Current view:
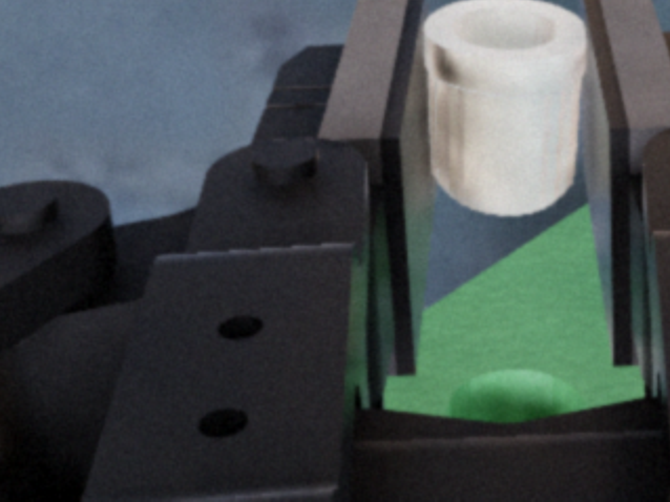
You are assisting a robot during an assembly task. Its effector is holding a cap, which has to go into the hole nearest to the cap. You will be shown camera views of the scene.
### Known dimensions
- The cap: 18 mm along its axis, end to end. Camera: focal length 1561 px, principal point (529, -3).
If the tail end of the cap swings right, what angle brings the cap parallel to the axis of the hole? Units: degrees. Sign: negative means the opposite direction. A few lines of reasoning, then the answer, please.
Leading end at (503, 187)
10 mm back along its center line: (506, 99)
If it were straight, that would be at (504, 99)
The difference has a component of 1.4 px right
At about 10.07 px/mm, that's 1.4 / 10.07 = 0.1 mm
Its tail end leans asin(0.1 / 10) = 1° that way, so its leading end points left
Answer: -1

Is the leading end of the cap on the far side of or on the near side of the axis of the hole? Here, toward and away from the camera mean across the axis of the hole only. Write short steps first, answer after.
Leading end at (503, 187), hole at (517, 410)
Gap along the axis ≈ 34.8 mm
Pushed straight in, it lands at (499, 466)
Its miss has a component of 55.7 px to the near side
Scale that way ≈ 5.63 px/mm
Offset = 55.7 / 5.63 = 9.9 mm
Answer: near side
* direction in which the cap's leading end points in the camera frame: [-0.03, 0.93, 0.38]
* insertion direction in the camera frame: [-0.02, 0.93, 0.37]
